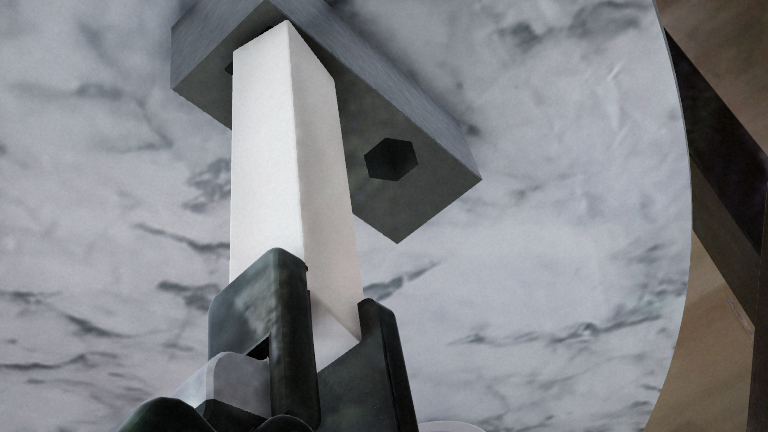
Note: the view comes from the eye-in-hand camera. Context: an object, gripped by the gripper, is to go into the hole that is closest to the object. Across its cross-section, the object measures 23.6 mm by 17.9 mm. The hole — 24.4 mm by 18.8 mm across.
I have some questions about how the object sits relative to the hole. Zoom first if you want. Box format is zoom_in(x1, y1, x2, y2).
zoom_in(90, 0, 470, 380)
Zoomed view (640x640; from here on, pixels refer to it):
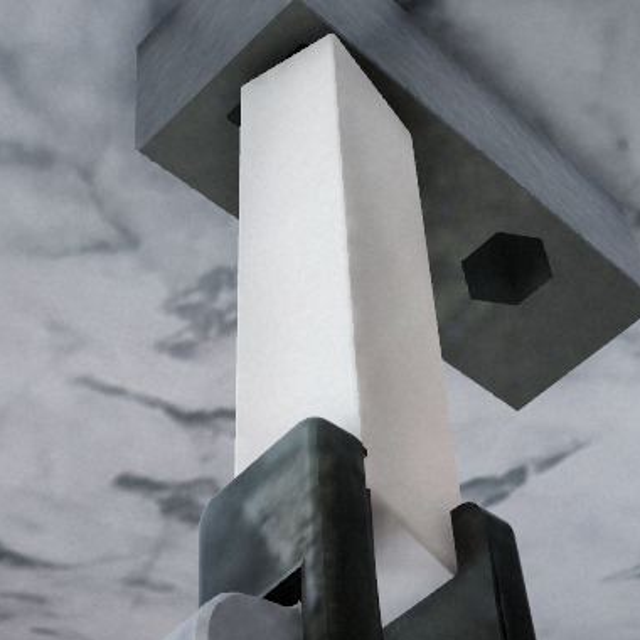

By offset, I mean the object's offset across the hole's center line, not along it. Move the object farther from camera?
Yes

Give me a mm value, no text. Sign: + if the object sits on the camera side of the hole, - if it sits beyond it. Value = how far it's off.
3.7

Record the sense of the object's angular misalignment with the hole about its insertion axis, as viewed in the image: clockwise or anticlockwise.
clockwise

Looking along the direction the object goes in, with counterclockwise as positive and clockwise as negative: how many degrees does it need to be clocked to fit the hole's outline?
12°

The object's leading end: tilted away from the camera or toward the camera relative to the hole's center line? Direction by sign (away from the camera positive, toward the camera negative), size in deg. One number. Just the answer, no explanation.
0

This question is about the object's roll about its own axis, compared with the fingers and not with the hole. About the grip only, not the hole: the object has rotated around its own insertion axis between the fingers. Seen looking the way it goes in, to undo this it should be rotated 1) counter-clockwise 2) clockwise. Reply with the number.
1

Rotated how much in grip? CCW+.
-14°

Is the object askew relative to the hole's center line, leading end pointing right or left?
right

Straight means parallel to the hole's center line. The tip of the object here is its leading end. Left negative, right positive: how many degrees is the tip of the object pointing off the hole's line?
3°

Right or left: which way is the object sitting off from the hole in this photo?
right

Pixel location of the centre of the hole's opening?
(318, 122)

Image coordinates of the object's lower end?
(327, 110)

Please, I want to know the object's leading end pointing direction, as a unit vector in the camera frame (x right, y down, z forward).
[-0.12, -0.68, 0.72]

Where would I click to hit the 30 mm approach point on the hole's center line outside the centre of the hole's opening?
(335, 232)

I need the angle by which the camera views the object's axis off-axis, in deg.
33 deg

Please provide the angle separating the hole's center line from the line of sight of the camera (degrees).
33 deg

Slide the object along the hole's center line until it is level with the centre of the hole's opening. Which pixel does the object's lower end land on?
(326, 102)
